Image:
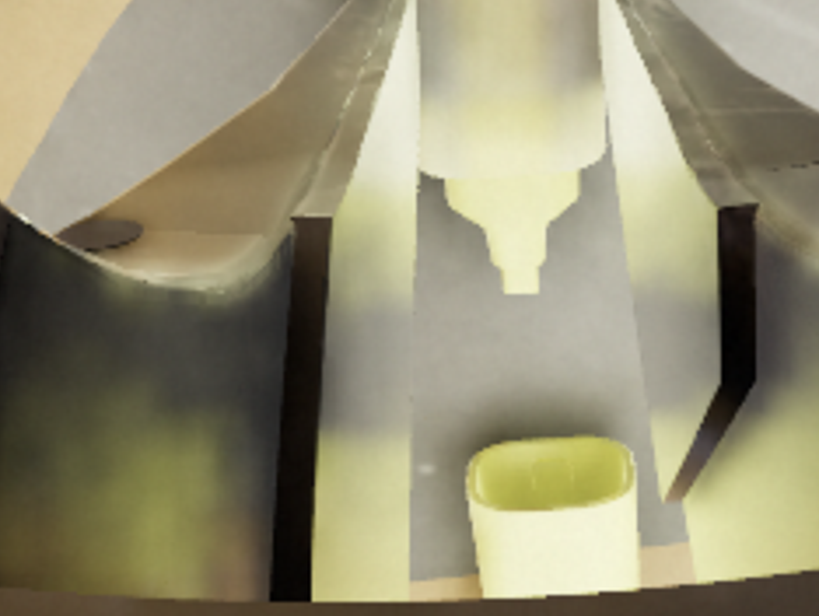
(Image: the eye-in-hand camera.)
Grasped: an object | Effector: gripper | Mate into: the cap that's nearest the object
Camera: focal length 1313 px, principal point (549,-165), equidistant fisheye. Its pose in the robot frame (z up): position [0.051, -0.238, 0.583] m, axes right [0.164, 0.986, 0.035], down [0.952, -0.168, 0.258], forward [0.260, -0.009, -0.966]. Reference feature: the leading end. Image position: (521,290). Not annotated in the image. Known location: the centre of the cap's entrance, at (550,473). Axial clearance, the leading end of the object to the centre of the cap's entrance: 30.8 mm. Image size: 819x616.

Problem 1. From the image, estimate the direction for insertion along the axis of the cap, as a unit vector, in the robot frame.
[1.00, -0.10, 0.00]

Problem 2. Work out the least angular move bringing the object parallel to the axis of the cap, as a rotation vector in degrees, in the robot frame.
[0, -3, 1]

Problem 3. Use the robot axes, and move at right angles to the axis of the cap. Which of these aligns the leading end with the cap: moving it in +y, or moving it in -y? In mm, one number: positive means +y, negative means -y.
+1.8

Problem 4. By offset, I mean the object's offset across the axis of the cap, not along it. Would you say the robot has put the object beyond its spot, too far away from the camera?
Yes

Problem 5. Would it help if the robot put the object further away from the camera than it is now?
No

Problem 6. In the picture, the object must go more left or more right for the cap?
More right

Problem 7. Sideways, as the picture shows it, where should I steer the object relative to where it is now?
Further right
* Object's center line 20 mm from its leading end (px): (510,164)
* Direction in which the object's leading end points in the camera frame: [0.05, 0.95, 0.31]
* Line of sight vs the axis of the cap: 47°
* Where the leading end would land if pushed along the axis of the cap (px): (537,461)
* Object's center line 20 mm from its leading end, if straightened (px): (509,160)
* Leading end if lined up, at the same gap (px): (535,302)
